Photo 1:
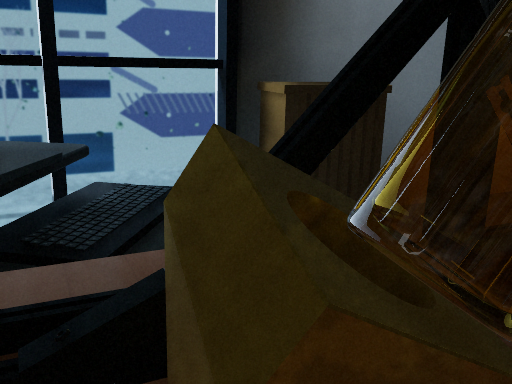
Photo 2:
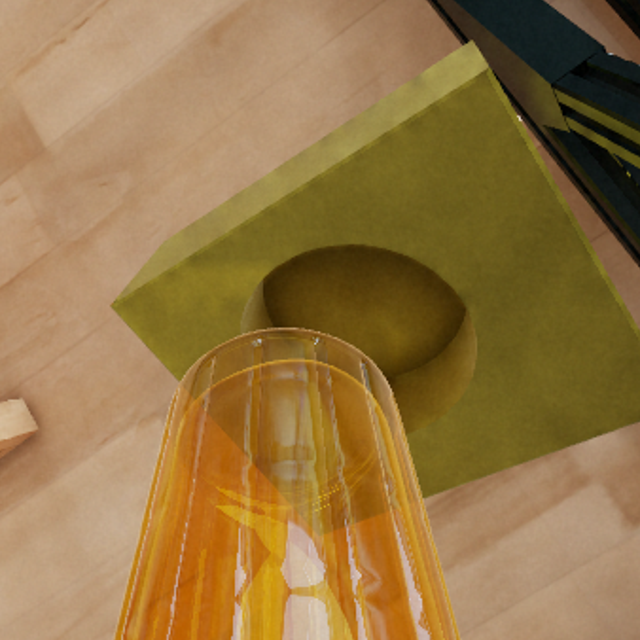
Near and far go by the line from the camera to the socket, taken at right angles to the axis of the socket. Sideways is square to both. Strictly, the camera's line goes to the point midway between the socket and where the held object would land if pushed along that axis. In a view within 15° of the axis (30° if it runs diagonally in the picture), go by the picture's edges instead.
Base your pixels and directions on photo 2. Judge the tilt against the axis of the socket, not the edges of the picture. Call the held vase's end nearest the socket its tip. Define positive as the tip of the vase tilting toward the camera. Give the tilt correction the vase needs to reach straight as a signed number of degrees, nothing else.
3

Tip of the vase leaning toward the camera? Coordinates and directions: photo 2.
No

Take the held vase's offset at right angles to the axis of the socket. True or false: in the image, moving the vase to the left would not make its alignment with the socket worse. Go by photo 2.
False

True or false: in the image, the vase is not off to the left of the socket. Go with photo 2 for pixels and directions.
False

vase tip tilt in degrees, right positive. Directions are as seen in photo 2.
-11

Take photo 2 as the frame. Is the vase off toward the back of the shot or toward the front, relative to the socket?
Toward the back

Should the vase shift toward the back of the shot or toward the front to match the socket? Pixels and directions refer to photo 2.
Toward the front

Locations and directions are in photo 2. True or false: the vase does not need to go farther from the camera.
True
